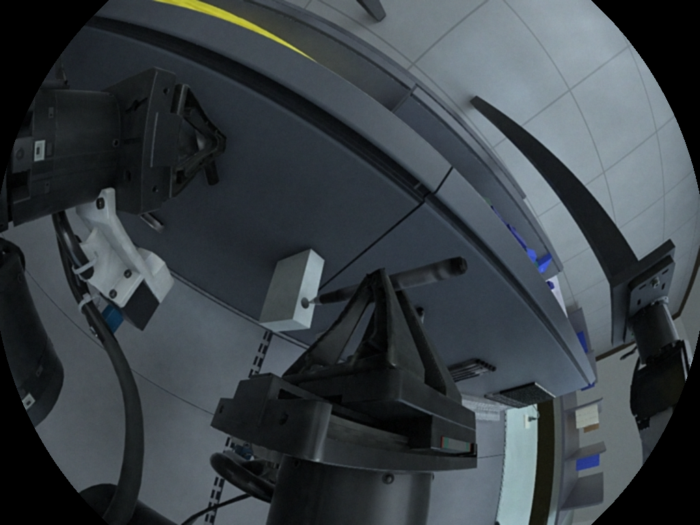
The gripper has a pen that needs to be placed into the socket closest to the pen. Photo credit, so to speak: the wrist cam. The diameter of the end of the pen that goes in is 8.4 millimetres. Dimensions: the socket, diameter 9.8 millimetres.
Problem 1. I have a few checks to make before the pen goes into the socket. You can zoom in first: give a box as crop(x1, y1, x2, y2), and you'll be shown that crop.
crop(260, 250, 360, 350)
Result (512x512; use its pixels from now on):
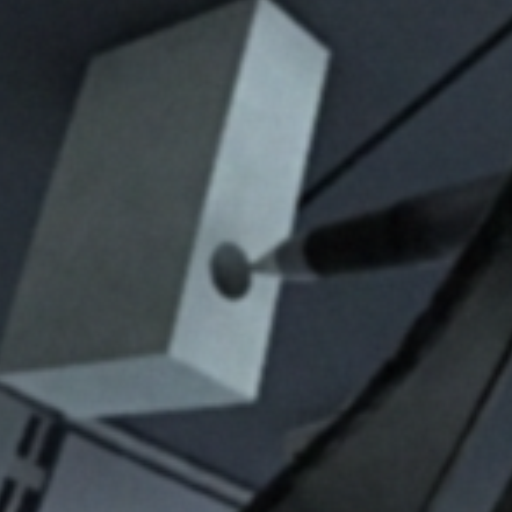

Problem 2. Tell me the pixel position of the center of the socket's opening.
(231, 271)

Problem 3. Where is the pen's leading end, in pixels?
(244, 269)

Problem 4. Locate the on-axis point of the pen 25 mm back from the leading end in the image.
(329, 251)

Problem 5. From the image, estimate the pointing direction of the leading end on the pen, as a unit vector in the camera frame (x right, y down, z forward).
[-0.65, 0.24, 0.72]

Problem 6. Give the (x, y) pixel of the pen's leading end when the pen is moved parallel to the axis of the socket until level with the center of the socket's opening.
(233, 272)

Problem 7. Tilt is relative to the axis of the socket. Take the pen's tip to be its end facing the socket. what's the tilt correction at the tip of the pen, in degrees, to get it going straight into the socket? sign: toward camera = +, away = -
+15°
